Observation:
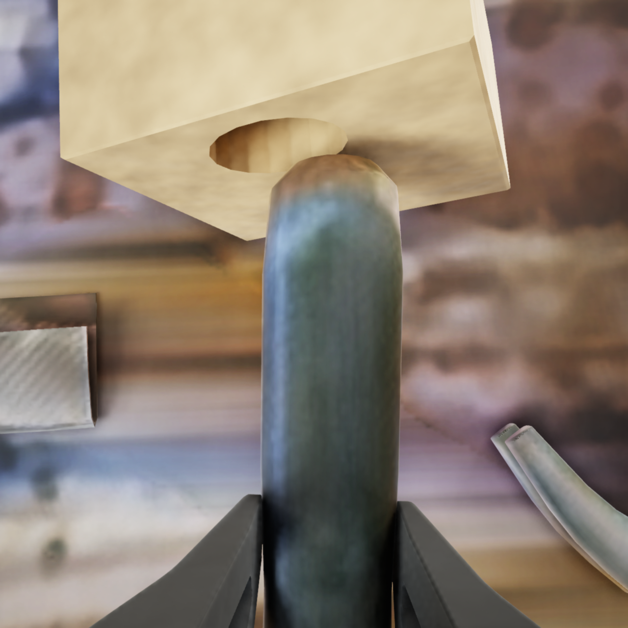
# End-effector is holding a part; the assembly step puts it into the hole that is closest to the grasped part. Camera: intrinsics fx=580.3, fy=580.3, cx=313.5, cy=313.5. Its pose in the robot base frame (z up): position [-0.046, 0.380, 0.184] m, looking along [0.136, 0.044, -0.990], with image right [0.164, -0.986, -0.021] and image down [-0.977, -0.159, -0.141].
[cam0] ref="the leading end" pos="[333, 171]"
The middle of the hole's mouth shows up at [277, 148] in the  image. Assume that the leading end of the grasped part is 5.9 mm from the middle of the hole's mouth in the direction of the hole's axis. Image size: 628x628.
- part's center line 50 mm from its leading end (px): [329, 415]
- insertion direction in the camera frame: [-0.08, -0.99, 0.14]
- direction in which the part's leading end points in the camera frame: [0.02, -0.99, 0.17]
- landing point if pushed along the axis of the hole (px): [331, 144]
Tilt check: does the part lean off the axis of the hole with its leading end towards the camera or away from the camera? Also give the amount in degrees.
away, 1°
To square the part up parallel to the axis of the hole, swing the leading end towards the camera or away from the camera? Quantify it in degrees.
towards, 1°
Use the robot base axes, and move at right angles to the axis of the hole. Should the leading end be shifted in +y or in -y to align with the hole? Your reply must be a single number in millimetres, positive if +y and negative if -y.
11
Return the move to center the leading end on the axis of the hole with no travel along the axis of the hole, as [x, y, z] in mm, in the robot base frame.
[-2.7, 10.8, 0.3]
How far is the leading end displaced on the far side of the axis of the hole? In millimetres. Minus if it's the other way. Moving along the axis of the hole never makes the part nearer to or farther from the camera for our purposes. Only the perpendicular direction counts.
0
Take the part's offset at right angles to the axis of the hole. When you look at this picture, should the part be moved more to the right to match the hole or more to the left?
left
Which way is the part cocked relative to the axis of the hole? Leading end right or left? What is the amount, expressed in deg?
right, 6°
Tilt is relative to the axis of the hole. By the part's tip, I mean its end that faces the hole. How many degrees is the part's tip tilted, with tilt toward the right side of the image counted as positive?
6°
